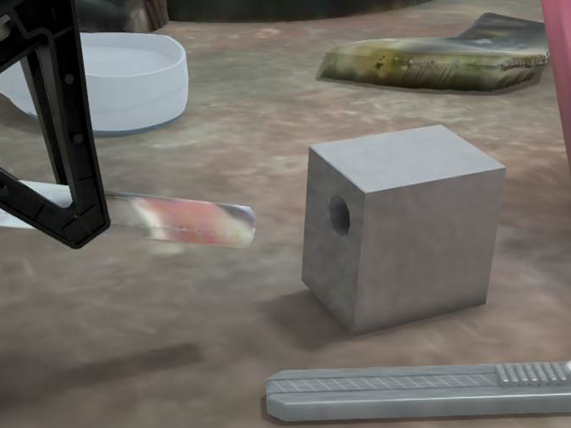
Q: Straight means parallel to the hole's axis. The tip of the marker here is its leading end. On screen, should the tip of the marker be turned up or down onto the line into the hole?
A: up

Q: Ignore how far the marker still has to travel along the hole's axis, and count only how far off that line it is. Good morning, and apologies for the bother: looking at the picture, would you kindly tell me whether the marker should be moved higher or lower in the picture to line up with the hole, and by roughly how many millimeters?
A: Lower, by 1.8 mm

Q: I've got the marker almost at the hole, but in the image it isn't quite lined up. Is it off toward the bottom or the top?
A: top

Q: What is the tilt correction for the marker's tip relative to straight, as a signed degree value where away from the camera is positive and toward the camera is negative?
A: -5°
